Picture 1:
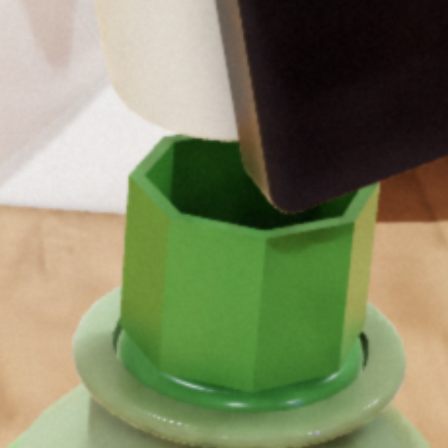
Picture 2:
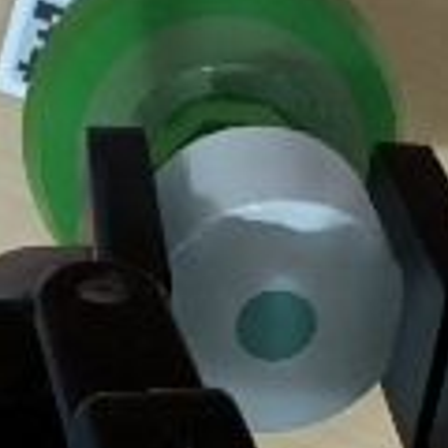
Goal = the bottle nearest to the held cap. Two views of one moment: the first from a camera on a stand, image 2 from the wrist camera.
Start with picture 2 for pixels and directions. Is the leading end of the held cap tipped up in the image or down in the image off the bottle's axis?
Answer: up

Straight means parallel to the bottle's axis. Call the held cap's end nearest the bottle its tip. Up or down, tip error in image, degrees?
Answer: Up 14.9°

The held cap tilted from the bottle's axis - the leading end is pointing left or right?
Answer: left

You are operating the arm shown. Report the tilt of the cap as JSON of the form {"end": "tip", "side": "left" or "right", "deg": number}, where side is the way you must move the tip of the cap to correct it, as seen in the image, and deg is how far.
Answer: {"end": "tip", "side": "right", "deg": 3.9}

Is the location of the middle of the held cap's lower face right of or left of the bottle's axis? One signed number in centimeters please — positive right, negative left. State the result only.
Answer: 0.04

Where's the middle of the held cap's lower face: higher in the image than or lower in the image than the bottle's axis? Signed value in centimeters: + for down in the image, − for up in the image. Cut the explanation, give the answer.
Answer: 0.04
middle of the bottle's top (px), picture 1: [256, 177]
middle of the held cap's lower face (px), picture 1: [265, 51]
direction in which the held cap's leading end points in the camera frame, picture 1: [0.07, 0.85, 0.52]
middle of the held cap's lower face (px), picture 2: [250, 236]
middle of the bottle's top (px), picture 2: [239, 208]
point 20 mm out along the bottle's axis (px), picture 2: [251, 245]
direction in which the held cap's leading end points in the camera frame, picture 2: [-0.02, -0.53, 0.85]
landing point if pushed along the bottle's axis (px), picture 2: [242, 211]
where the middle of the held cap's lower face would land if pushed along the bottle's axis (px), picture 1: [254, 180]

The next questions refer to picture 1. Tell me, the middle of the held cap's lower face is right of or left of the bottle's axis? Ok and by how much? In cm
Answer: 0.01 cm left
